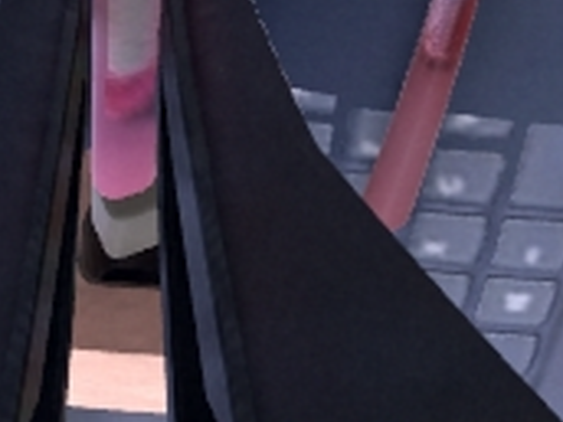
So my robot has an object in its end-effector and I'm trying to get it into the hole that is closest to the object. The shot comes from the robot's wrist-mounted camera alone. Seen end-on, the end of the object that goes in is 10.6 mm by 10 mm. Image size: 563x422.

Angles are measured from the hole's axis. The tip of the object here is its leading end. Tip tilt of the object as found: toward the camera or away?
As found, the tip is tilted 5° away from the camera.

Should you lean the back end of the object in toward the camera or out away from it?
away

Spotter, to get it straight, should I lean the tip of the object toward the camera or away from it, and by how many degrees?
Toward the camera, 5°

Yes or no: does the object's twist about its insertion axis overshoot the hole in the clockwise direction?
No

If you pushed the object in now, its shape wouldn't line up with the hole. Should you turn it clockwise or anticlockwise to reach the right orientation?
Turn it clockwise.

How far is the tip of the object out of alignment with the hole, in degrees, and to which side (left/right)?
3 degrees, left

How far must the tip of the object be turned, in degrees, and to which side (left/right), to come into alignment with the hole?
3 degrees, right
